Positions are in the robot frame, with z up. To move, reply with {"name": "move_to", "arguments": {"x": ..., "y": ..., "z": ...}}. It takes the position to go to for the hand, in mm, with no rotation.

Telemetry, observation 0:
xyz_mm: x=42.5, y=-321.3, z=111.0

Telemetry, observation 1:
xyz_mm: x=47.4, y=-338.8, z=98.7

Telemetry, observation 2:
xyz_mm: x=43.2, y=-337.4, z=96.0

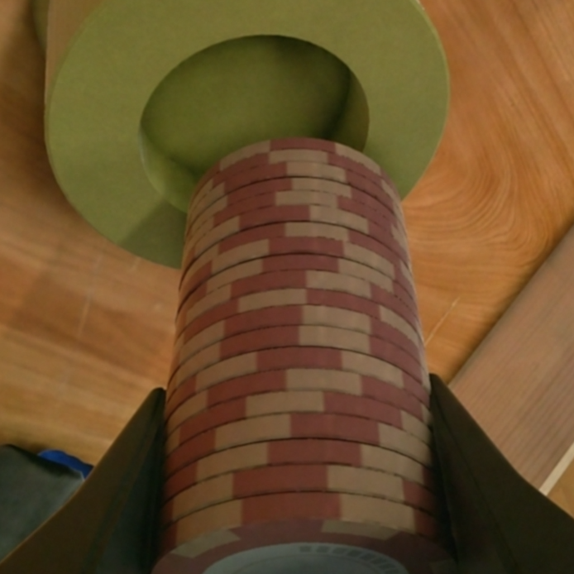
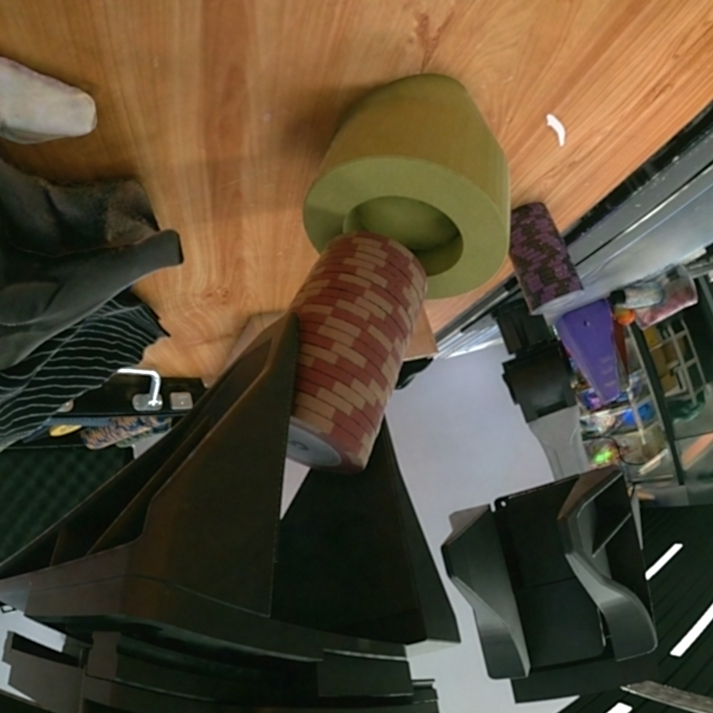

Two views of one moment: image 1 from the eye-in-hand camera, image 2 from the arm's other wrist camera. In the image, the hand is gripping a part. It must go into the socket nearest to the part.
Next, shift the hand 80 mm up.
{"name": "move_to", "arguments": {"x": 43.2, "y": -337.4, "z": 176.0}}
